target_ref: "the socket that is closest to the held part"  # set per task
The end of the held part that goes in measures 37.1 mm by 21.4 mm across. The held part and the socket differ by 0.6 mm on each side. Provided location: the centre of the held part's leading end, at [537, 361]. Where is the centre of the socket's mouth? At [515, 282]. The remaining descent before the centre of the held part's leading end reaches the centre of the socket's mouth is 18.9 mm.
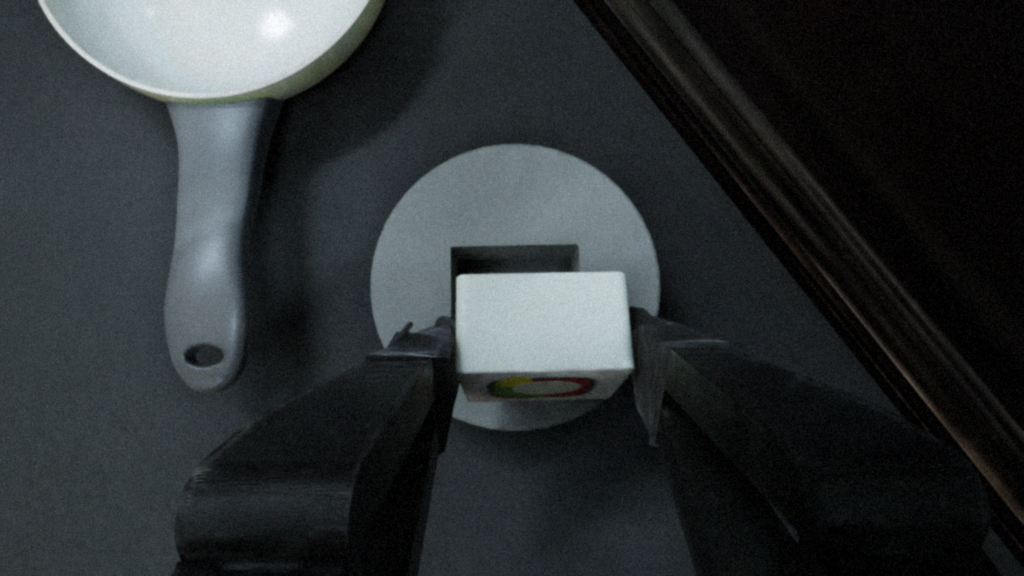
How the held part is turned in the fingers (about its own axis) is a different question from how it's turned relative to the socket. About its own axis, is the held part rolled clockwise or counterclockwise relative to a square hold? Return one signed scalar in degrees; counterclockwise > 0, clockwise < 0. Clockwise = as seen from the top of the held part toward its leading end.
1
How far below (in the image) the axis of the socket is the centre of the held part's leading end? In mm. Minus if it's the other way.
24
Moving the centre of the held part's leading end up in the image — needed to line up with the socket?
yes
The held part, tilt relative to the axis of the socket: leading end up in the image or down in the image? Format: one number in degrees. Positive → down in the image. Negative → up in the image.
12
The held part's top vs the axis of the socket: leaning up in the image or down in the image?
up
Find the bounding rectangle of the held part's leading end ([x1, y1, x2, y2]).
[467, 322, 610, 402]
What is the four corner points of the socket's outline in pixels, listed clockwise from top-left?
[450, 246], [578, 244], [581, 319], [451, 322]
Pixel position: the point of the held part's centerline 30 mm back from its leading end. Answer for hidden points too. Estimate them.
[543, 329]
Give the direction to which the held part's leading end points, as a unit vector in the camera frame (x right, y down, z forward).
[-0.01, 0.34, 0.94]
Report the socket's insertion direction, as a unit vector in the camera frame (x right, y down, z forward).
[-0.01, 0.13, 0.99]
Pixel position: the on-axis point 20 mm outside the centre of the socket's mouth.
[516, 272]
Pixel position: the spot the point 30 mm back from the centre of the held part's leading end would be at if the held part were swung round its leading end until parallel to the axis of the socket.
[543, 358]
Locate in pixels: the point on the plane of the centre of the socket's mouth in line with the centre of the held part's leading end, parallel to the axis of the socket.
[534, 362]
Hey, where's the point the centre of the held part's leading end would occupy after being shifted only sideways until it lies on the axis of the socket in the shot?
[516, 272]
